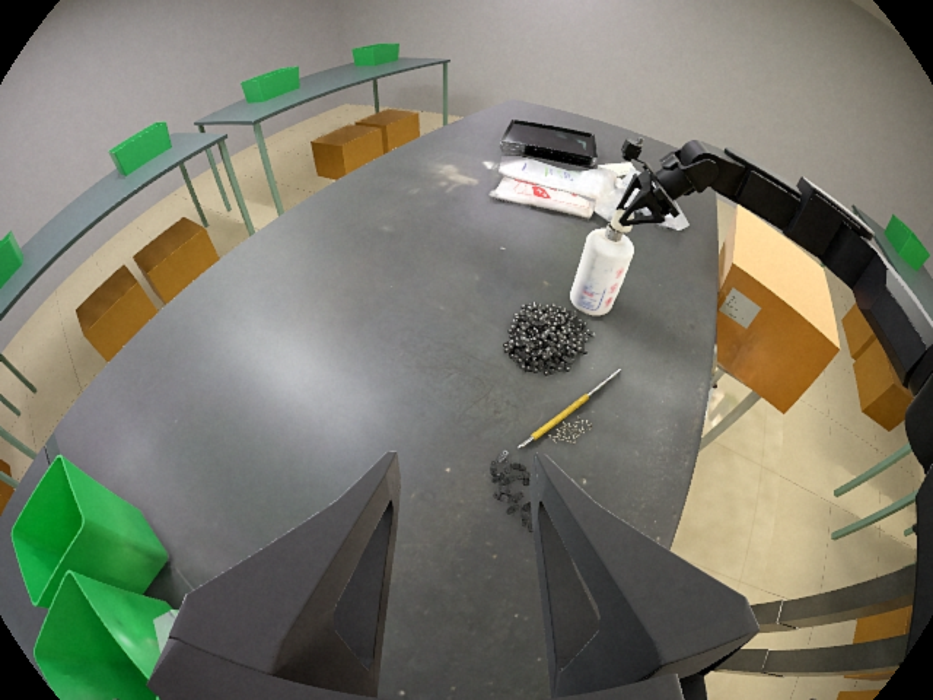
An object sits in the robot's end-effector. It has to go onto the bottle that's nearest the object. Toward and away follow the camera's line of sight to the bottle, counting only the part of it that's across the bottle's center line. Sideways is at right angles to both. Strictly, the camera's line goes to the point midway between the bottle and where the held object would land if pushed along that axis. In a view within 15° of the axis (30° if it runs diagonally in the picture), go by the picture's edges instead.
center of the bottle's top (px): [615, 227]
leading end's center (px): [620, 226]
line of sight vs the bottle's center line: 61 degrees
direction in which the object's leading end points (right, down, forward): [-0.02, 0.59, 0.81]
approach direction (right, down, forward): [-0.02, 0.61, 0.79]

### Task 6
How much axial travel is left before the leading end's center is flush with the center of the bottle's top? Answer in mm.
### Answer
Hard to tell from this far: probably 0 to 45 mm. A closer look would settle it.
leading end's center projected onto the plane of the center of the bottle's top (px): [620, 228]

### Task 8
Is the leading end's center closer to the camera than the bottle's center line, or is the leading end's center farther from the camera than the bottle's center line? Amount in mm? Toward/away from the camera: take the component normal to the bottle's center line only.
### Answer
Can't tell exactly from this view: somewhere between 0.0 mm and 23.0 mm farther. I'd look again from closer, or from another side.

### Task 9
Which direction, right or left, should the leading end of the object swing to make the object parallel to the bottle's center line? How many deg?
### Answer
1 degree right
